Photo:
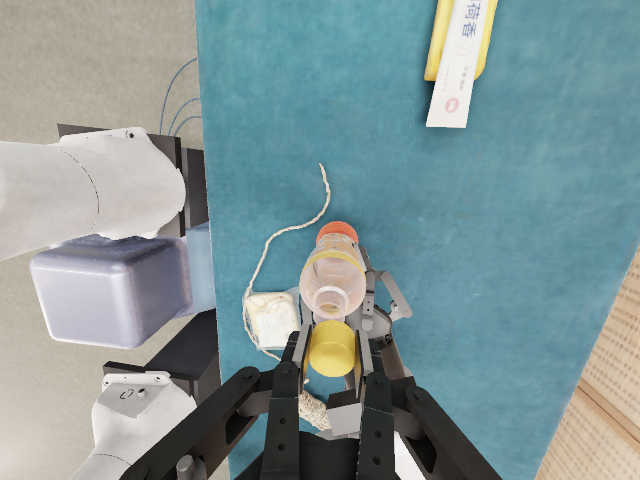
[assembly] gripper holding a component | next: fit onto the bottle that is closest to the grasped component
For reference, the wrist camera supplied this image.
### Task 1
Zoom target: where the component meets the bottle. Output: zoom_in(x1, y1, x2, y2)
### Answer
zoom_in(290, 270, 390, 370)
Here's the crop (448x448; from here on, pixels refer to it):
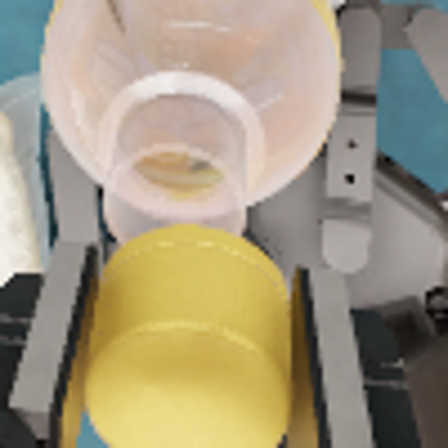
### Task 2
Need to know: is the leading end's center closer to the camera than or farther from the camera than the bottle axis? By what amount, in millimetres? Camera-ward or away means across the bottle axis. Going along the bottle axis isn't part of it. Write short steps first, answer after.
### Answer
Leading end at (192, 303), bottle at (174, 208)
Gap along the axis ≈ 19.4 mm
Pushed straight on, it lands at (197, 230)
Its miss has a component of 19.7 px farther from the camera
Scale that way ≈ 4.93 px/mm
Offset = 19.7 / 4.93 = 4.0 mm
Final answer: 4.0 mm farther
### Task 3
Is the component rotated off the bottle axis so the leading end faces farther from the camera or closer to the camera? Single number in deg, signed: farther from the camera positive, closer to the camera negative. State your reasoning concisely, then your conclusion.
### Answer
If it were straight, the component would be seen about 38° from end-on
It's seen about 43° from end-on
Its back end leans 43 - 38 = 5° farther from the camera, so its leading end points closer to the camera
Final answer: -5
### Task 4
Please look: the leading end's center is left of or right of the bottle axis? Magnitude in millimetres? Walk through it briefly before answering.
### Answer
Leading end at (192, 303), bottle at (174, 208)
Gap along the axis ≈ 19.4 mm
Pushed straight on, it lands at (197, 230)
Its miss has a component of 24.0 px right
Scale that way ≈ 5.7 px/mm
Offset = 24.0 / 5.7 = 4.2 mm
Final answer: 4.2 mm right
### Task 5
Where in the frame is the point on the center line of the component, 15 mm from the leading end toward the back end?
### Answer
(187, 378)
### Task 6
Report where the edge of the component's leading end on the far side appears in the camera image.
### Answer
(186, 375)
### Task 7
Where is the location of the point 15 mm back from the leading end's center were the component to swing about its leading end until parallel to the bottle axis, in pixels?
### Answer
(188, 371)
